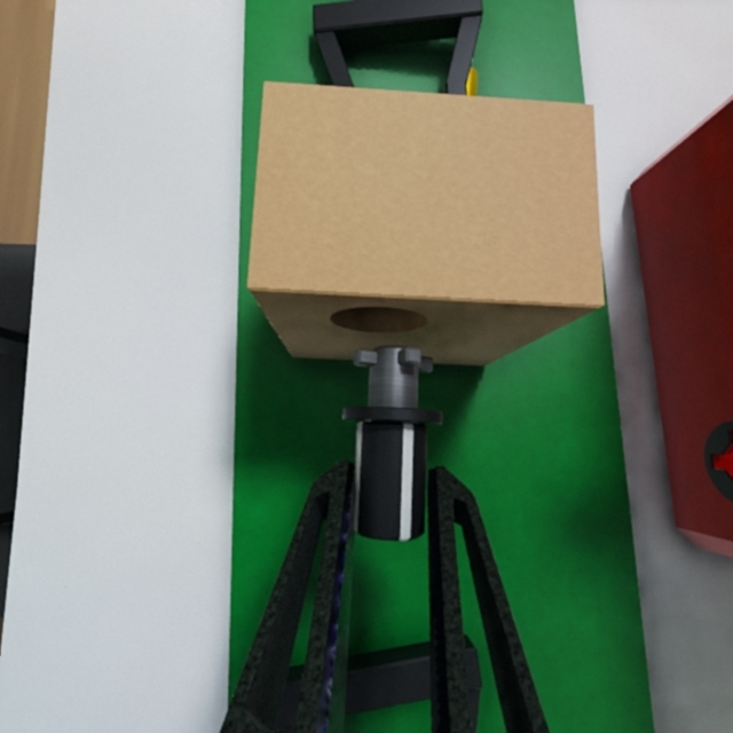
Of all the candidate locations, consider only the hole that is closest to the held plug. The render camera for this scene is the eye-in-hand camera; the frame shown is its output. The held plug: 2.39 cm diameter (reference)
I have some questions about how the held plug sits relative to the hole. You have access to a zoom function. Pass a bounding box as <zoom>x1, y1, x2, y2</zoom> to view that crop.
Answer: <zoom>170, 210, 570, 610</zoom>
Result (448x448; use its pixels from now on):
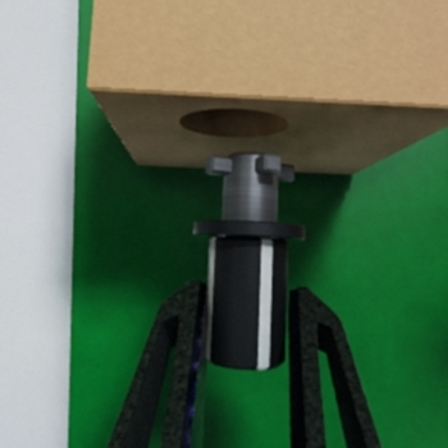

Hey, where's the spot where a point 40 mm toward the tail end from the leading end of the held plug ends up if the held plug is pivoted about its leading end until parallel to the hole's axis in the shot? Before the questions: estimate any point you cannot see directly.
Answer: (246, 342)

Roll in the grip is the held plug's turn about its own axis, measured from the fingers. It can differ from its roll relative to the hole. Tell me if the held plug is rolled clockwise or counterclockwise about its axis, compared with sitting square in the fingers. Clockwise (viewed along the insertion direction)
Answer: Counterclockwise

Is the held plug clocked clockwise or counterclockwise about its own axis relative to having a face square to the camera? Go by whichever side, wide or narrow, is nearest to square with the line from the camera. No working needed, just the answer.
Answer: Counterclockwise

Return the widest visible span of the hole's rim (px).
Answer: 110 px

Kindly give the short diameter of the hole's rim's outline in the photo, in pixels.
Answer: 29 px

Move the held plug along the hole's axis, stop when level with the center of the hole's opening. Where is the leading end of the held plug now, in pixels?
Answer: (252, 125)

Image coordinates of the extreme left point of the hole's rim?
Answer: (179, 123)

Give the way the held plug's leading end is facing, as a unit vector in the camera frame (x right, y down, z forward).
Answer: [0.04, -0.99, 0.15]

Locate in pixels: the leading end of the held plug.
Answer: (251, 155)

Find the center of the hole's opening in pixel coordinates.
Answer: (233, 124)
